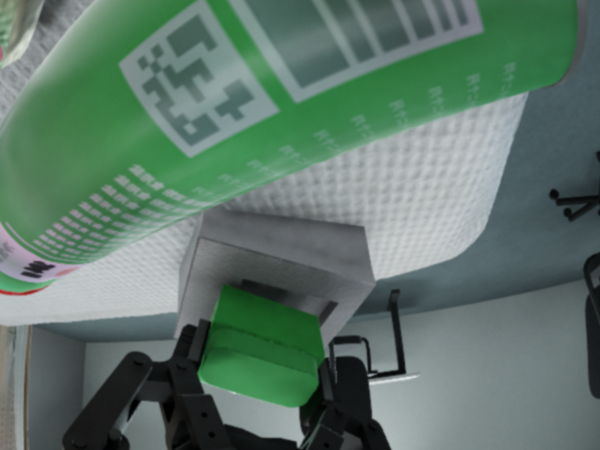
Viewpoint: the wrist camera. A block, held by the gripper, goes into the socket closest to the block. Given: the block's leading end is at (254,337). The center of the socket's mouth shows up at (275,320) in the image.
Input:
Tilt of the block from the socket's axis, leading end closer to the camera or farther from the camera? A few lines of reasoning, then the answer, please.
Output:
If it were straight, the block would be seen about 55° from end-on
It's seen about 37° from end-on
Its rear end leans 55 - 37 = 18° closer to the camera, so its leading end points farther from the camera
=> farther
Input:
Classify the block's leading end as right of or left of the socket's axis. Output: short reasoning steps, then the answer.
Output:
Leading end at (254,337), socket at (275,320)
Gap along the axis ≈ 14.1 mm
Pushed straight in, it lands at (255,319)
Its miss has a component of 19.9 px left
Scale that way ≈ 1.52 px/mm
Offset = 19.9 / 1.52 = 13.1 mm
=> left
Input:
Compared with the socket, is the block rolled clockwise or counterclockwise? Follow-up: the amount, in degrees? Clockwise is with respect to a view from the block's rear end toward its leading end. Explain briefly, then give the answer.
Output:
Across its leading end, its midline runs from (209,321) to (298,350)
Matched to the socket, that would run from (208,323) to (299,349)
So it's rolled about 2° clockwise
=> clockwise, 2 degrees
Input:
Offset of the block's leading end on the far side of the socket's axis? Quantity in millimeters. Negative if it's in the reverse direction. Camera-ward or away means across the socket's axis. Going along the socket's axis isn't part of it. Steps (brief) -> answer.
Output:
Leading end at (254,337), socket at (275,320)
Gap along the axis ≈ 14.1 mm
Pushed straight in, it lands at (255,319)
Its miss has a component of 0.3 px farther from the camera
Scale that way ≈ 0.93 px/mm
Offset = 0.3 / 0.93 = 0.3 mm
=> 0.3
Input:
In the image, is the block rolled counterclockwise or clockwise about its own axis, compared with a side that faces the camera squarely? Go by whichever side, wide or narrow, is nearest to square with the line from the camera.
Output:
clockwise
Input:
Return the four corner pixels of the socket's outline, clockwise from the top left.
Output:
(242,278), (338,302), (301,352), (219,334)
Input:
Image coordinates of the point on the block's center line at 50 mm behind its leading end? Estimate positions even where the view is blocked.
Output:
(250,393)
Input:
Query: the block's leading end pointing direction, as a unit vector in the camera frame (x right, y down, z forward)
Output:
[0.05, -0.40, 0.92]
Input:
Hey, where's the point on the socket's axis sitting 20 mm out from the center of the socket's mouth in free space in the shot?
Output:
(275,345)
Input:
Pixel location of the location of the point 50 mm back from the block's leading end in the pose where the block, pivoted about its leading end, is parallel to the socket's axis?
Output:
(249,409)
